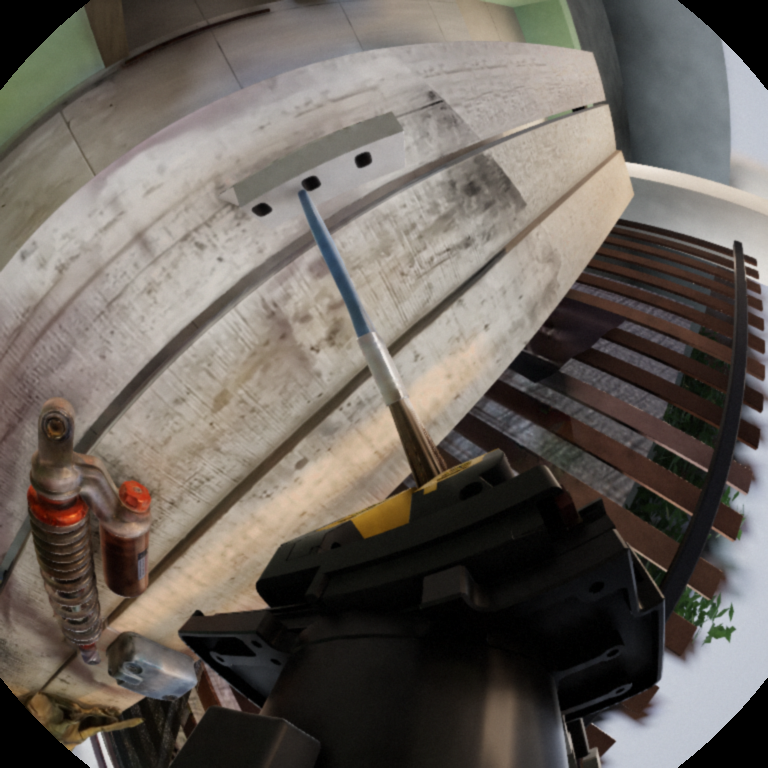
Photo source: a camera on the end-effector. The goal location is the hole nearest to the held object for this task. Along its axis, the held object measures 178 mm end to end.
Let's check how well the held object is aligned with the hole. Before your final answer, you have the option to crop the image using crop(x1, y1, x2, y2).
crop(240, 140, 340, 240)
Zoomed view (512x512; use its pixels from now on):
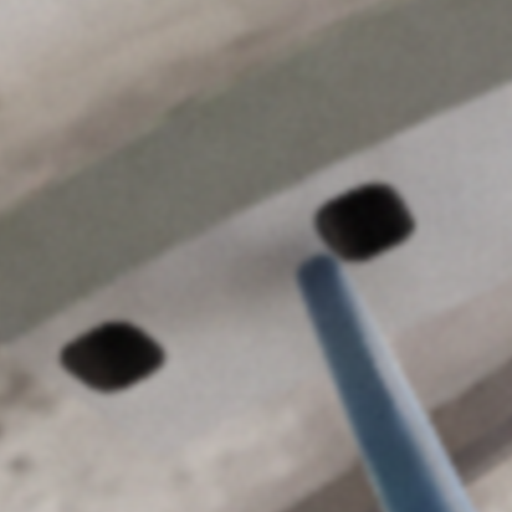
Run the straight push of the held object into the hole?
No. Swing the held object's tail end 12 deg farther from the camera, pivoting on its leading end. Shift the held object 7 mm right and 2 mm closer to the camera. Then slide it straight in.
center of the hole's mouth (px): (365, 223)
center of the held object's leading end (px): (313, 260)
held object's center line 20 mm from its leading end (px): (367, 375)
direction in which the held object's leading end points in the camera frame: [-0.41, -0.90, 0.11]
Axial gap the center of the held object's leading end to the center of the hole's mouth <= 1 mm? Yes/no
yes
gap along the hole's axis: 1 mm
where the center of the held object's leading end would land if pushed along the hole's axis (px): (311, 254)
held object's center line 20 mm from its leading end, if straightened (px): (371, 394)
